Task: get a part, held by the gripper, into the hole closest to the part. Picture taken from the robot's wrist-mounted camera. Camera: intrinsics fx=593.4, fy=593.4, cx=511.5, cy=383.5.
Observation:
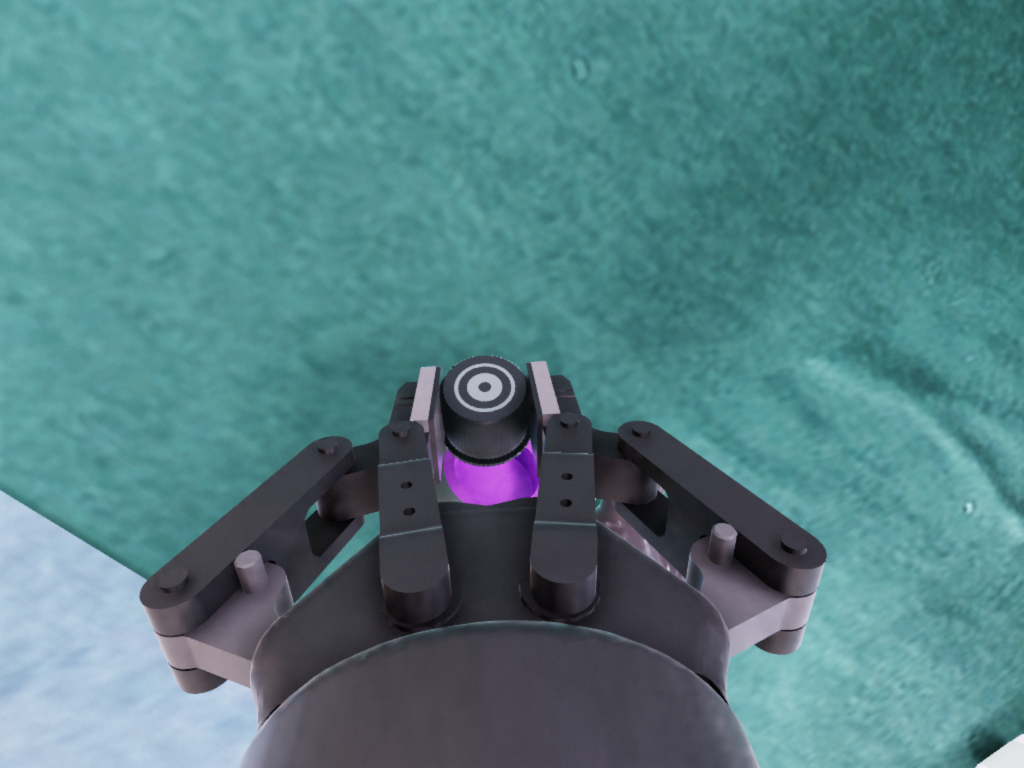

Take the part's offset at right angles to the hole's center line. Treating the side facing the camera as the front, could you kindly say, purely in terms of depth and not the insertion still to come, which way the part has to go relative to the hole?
Toward the back

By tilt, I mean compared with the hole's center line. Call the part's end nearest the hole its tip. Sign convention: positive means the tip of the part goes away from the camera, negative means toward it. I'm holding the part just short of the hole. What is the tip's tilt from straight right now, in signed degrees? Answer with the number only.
9.0

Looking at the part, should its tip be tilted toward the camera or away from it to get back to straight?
toward

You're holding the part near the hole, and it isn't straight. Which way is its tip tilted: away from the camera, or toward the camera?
away

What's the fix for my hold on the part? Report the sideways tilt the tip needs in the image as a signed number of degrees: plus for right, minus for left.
-10.6°

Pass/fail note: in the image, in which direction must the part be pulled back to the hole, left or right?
Right

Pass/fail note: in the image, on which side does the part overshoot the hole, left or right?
Left
